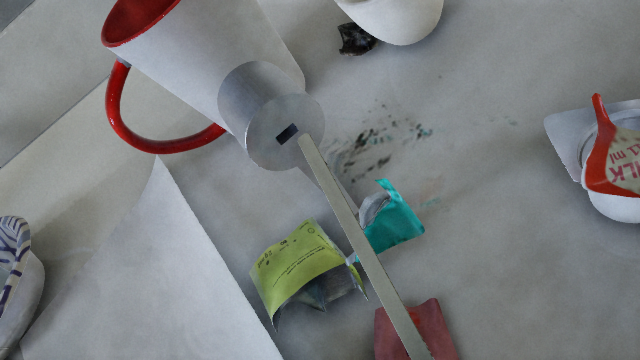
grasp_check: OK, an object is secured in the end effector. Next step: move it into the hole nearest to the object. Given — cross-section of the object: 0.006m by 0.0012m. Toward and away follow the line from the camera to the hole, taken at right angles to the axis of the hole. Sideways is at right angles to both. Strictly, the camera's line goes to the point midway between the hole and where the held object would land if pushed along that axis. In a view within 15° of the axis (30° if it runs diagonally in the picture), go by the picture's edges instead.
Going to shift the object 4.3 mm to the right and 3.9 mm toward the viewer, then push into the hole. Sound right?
No. That move goes the wrong way. Tilt the object's back end 11° to the right and 12° toward the viewer, pivoting on its leading end. Turn it 3° clockwise, as seen from its back end. Shift the object 4.3 mm to the left and 3.9 mm toward the viewer. Then push it straight in.
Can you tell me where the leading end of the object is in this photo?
[302, 135]
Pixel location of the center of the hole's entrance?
[287, 134]
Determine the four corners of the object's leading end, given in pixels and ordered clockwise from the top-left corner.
[296, 138], [307, 131], [308, 132], [297, 140]
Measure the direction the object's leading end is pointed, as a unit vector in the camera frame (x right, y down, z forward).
[-0.39, -0.74, 0.55]
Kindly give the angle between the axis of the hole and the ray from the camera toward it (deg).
37
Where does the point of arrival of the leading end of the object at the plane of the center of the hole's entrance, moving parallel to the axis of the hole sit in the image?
[299, 132]
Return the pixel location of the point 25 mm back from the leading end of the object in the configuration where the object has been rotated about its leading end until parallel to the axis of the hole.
[330, 165]
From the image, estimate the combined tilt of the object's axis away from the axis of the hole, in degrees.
16
